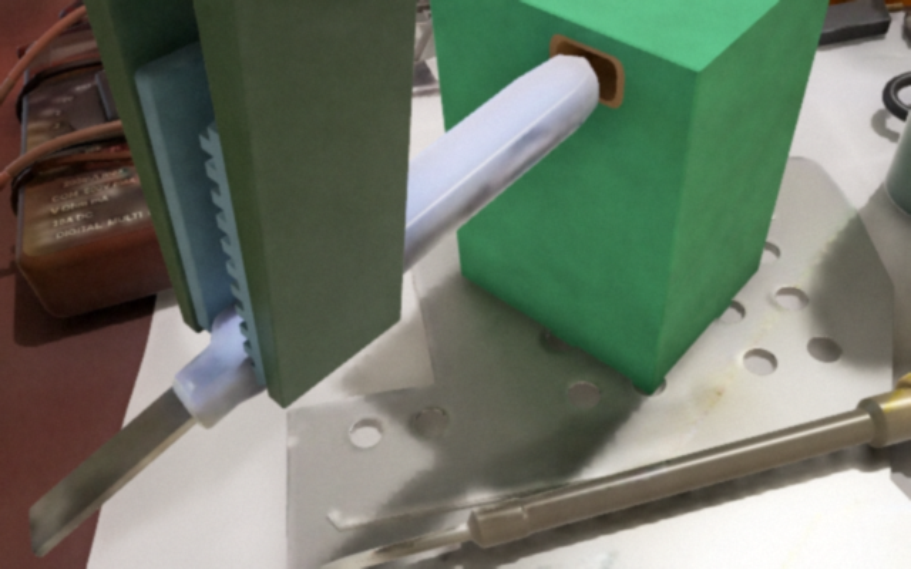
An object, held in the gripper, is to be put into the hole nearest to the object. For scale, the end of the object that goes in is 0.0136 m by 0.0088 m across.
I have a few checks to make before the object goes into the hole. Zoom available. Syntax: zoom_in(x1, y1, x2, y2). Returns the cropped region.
zoom_in(380, 0, 640, 260)
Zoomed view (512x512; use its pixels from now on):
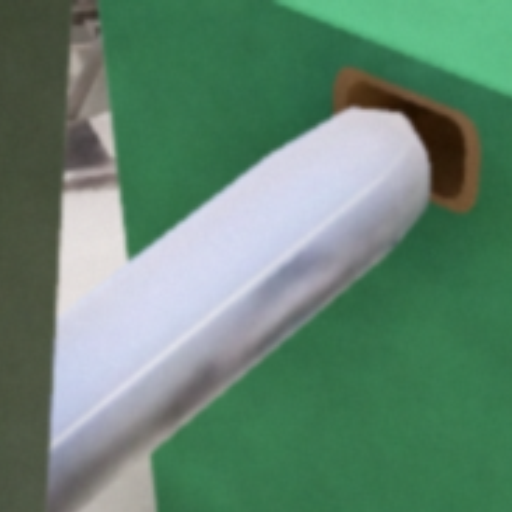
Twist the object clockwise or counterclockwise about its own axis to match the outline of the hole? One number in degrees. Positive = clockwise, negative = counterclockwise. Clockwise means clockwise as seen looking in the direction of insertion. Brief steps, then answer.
Across its leading end, its midline runs from (377, 129) to (429, 151)
Matched to the hole, that would run from (377, 129) to (429, 152)
So it's rolled about 2° counterclockwise
Answer: 2
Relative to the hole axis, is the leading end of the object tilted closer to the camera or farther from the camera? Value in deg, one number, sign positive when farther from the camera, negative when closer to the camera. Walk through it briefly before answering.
Leading end at (402, 140)
30 mm back along its center line: (195, 307)
If it were straight, that would be at (199, 305)
The difference has a component of 4.9 px farther from the camera
At about 6.17 px/mm, that's 4.9 / 6.17 = 0.8 mm
Its rear end leans asin(0.8 / 30) = 2° that way, so its leading end points closer to the camera
Answer: -2
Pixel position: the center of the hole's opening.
(404, 140)
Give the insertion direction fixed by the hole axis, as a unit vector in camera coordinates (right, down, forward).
[0.67, -0.60, 0.45]
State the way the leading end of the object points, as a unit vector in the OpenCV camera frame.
[0.68, -0.60, 0.42]
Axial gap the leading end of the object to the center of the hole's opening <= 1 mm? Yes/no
Yes
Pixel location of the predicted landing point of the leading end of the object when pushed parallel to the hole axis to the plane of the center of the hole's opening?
(407, 136)
